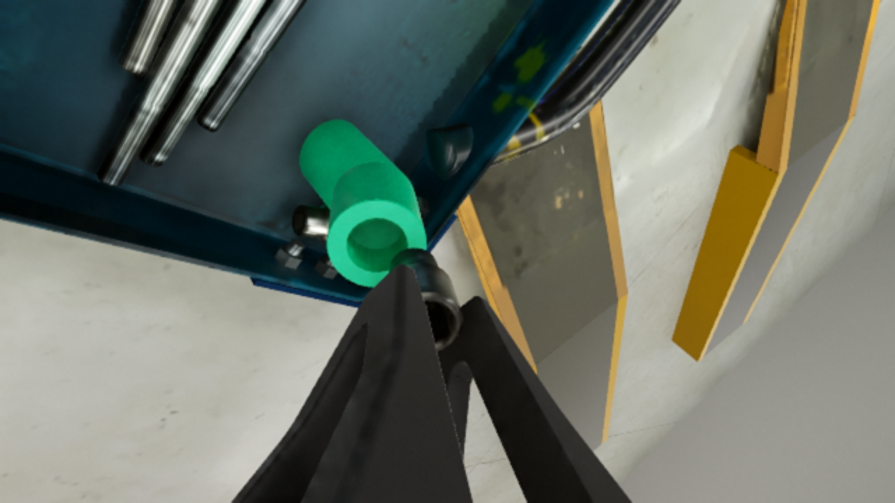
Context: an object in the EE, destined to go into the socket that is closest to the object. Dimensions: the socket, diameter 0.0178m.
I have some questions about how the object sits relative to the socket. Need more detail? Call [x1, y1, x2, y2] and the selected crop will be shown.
[310, 150, 490, 330]
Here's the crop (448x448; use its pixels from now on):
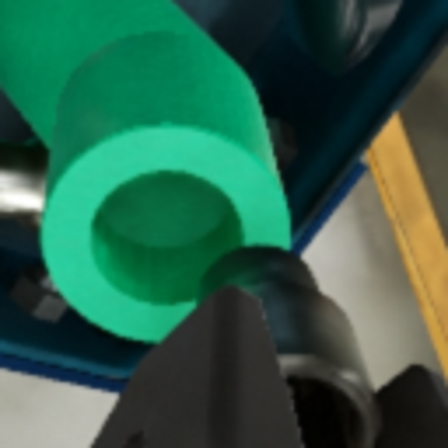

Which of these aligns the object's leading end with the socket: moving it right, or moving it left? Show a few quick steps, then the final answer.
Leading end at (256, 295), socket at (167, 239)
Gap along the axis ≈ 19.6 mm
Pushed straight in, it lands at (241, 212)
Its miss has a component of 76.8 px right
Scale that way ≈ 8.6 px/mm
Offset = 76.8 / 8.6 = 8.9 mm
=> left

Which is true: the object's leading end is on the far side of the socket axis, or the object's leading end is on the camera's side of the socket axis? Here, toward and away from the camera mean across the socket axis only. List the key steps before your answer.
Leading end at (256, 295), socket at (167, 239)
Gap along the axis ≈ 19.6 mm
Pushed straight in, it lands at (241, 212)
Its miss has a component of 18.8 px towards the camera
Scale that way ≈ 7.57 px/mm
Offset = 18.8 / 7.57 = 2.5 mm
=> camera's side

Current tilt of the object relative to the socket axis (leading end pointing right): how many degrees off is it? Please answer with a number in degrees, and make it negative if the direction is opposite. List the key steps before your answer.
Leading end at (256, 295)
10 mm back along its center line: (268, 346)
If it were straight, that would be at (266, 347)
The difference has a component of 1.8 px right
At about 10.45 px/mm, that's 1.8 / 10.45 = 0.2 mm
Its back end leans asin(0.2 / 10) = 1° that way, so its leading end points left
=> -1
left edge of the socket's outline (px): (89, 248)
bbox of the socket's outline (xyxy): [89, 170, 244, 305]
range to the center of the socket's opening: 14.5 cm
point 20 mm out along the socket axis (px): (173, 328)
